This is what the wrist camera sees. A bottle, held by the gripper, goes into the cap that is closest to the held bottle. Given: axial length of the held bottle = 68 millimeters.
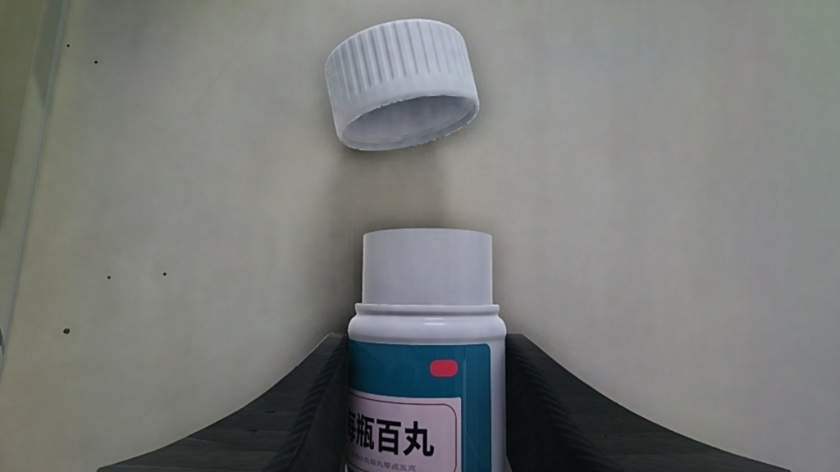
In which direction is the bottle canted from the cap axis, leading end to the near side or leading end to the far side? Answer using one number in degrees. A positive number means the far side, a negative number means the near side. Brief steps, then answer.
If it were straight, the bottle would be seen about 84° from end-on
It's seen about 83° from end-on
Its rear end leans 84 - 83 = 1° to the near side, so its leading end points to the far side
Final answer: 1

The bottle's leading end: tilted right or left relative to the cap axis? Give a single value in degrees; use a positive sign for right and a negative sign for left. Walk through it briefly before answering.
Leading end at (427, 237)
50 mm back along its center line: (426, 455)
If it were straight, that would be at (474, 449)
The difference has a component of 48.2 px left
At about 4.39 px/mm, that's 48.2 / 4.39 = 11.0 mm
Its rear end leans asin(11.0 / 50) = 13° that way, so its leading end points right
Final answer: 13

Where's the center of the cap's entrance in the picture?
(409, 125)

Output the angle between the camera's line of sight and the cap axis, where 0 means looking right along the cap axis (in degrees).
71

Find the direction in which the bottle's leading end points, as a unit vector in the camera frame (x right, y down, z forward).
[0.01, -0.99, 0.13]

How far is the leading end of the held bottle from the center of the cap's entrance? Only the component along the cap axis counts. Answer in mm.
28.0 mm

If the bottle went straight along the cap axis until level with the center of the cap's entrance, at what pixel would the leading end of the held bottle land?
(403, 126)
